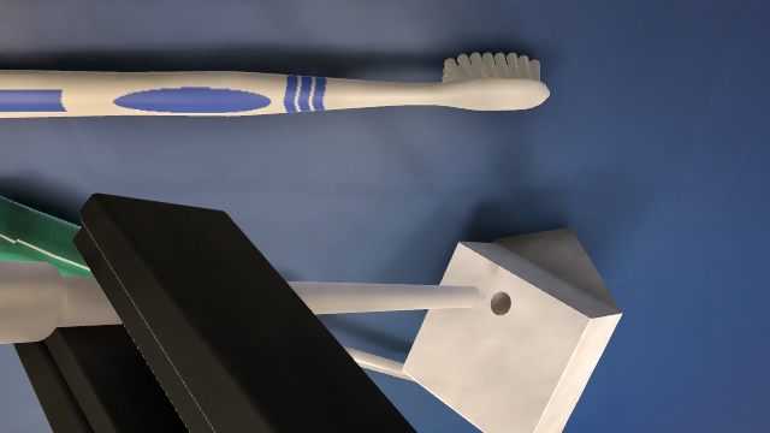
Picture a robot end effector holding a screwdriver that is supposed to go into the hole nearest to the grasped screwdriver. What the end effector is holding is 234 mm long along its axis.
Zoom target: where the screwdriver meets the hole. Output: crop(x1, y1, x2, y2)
crop(400, 240, 530, 370)
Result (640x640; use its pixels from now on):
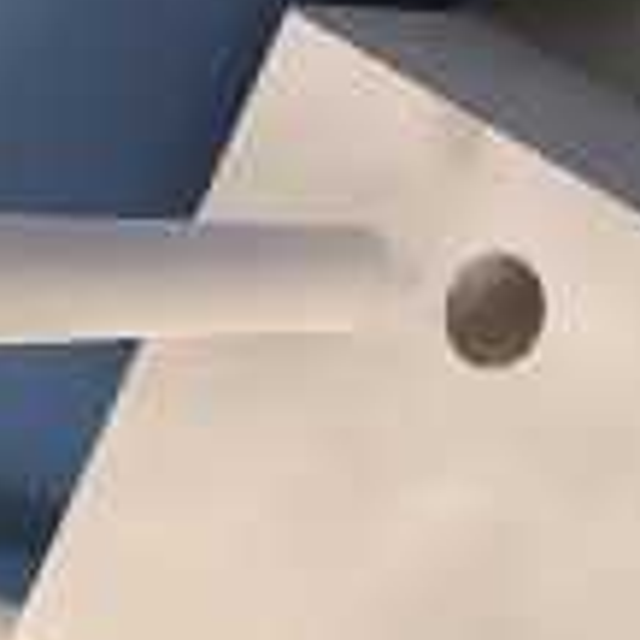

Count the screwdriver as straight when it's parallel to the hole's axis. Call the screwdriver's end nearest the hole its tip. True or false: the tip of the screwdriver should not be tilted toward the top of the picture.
False

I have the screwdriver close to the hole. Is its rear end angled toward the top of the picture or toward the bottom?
Top

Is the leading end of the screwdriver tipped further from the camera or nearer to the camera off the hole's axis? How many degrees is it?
further, 6.4°

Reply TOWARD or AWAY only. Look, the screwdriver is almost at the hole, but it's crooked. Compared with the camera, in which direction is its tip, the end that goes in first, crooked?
AWAY

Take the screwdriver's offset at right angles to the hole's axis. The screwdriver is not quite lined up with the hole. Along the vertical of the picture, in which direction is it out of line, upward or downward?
Upward

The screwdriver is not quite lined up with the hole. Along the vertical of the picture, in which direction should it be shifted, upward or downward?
Downward

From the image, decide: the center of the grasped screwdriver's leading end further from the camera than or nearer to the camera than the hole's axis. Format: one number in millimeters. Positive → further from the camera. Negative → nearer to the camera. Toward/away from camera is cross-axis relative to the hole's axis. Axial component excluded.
2

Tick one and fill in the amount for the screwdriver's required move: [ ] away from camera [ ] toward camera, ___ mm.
Toward camera, 2 mm

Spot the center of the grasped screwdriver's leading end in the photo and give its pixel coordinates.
(411, 276)

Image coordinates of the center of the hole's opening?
(494, 310)

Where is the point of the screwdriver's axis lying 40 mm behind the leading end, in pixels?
(112, 275)

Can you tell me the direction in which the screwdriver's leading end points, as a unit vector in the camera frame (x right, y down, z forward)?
[0.50, 0.10, 0.86]

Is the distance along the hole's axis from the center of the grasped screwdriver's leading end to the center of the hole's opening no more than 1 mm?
no

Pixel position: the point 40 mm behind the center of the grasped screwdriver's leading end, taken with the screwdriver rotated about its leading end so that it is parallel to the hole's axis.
(38, 306)

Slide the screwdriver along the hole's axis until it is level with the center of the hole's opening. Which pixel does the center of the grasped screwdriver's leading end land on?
(463, 272)
